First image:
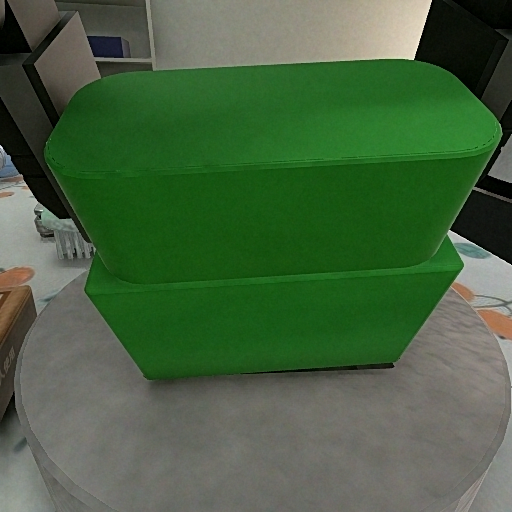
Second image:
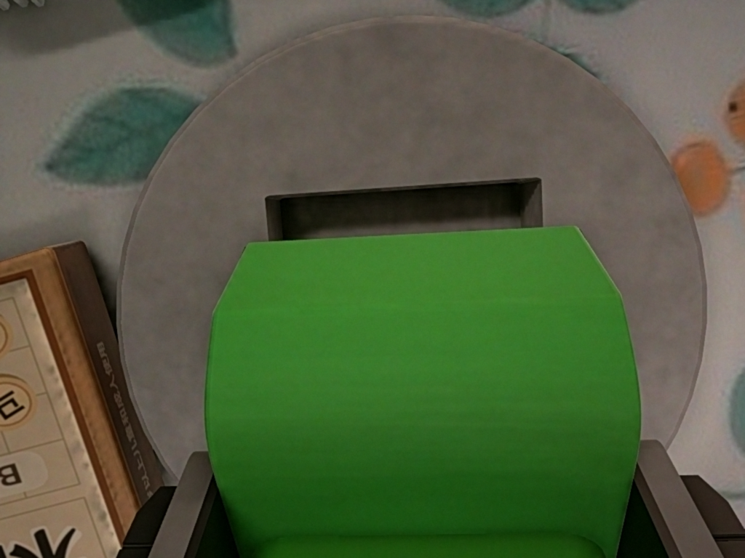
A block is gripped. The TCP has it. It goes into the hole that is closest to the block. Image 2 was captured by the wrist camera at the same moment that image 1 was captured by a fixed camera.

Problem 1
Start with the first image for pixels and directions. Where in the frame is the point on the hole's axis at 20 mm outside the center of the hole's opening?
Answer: [262, 246]
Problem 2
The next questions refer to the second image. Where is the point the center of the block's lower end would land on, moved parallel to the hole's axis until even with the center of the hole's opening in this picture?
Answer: [411, 349]
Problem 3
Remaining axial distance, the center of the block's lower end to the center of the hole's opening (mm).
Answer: 15.3 mm
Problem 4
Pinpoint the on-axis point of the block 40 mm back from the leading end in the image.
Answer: [422, 530]
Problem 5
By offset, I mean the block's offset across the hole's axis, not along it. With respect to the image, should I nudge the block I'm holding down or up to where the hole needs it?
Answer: up
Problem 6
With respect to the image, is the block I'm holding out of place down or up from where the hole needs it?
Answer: down
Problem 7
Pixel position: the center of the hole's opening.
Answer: [410, 323]
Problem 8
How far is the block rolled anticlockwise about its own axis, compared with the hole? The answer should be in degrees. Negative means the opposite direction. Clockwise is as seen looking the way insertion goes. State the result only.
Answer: 0
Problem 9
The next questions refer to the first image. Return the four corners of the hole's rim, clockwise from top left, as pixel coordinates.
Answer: [177, 258], [331, 255], [395, 368], [142, 377]
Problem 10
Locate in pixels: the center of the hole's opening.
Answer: [261, 300]
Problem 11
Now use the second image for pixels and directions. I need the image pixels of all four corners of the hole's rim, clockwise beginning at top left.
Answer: [264, 195], [541, 176], [550, 445], [287, 461]
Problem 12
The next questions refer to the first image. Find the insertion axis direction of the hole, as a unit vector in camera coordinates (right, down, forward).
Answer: [-0.01, 0.89, 0.45]
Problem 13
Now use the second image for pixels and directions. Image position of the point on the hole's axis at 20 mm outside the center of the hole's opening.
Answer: [416, 342]
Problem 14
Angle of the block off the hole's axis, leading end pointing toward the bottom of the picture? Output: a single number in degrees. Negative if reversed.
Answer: -24
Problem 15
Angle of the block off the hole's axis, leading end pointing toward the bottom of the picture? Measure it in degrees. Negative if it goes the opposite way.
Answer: -24
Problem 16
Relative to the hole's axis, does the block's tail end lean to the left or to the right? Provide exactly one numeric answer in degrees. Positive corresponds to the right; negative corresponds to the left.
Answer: -2
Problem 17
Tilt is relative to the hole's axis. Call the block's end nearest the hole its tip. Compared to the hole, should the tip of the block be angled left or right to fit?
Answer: Left.
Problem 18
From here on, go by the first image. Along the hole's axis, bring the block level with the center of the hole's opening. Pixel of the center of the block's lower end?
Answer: [262, 311]
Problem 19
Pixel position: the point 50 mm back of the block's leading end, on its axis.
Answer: [261, 110]
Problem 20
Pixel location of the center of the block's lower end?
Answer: [263, 269]
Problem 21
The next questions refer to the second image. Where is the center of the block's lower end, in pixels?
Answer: [415, 365]
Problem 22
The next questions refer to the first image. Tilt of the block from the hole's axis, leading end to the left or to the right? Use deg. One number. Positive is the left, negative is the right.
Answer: -1
